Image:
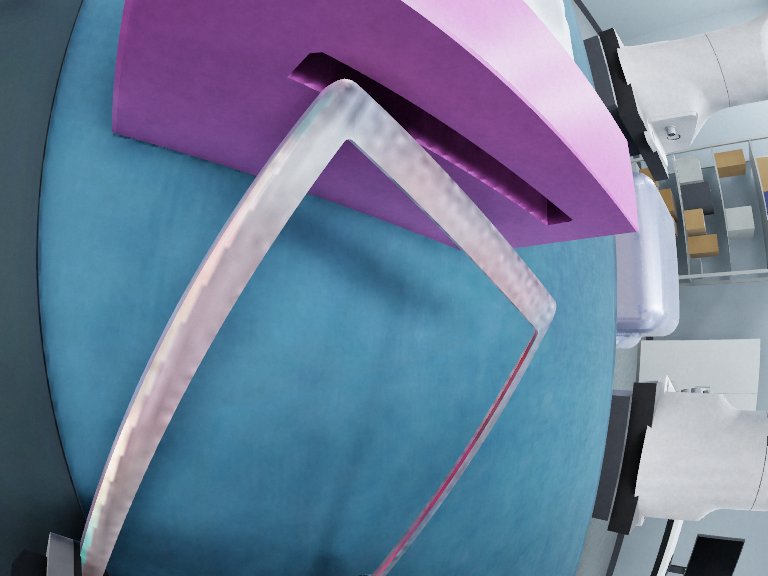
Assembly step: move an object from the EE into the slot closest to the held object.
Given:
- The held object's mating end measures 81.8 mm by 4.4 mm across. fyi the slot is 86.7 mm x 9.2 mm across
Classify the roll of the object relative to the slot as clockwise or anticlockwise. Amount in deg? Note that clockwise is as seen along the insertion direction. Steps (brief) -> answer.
Across its leading end, its midline runs from [341, 75] to [553, 303]
Matched to the slot, that would run from [341, 75] to [553, 303]
So it's rolled about 0°
Final answer: 0°
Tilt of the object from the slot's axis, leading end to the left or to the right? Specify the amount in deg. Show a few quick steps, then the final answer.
Leading end at [482, 218]
50 mm back along its center line: [358, 431]
If it were straight, that would be at [460, 464]
The difference has a component of 104.3 px to the left
At about 5.06 px/mm, that's 104.3 / 5.06 = 20.6 mm
Its back end leans asin(20.6 / 50) = 24° that way, so its leading end points to the right
Final answer: 24° right
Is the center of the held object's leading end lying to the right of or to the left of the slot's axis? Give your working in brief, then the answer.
Leading end at [482, 218], slot at [475, 162]
Gap along the axis ≈ 13.2 mm
Pushed straight in, it lands at [484, 162]
Its miss has a component of 8.6 px to the right
Scale that way ≈ 4.52 px/mm
Offset = 8.6 / 4.52 = 1.9 mm
Final answer: Right
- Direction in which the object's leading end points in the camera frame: [0.51, -0.86, 0.10]
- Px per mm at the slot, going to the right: 4.5
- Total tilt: 25°
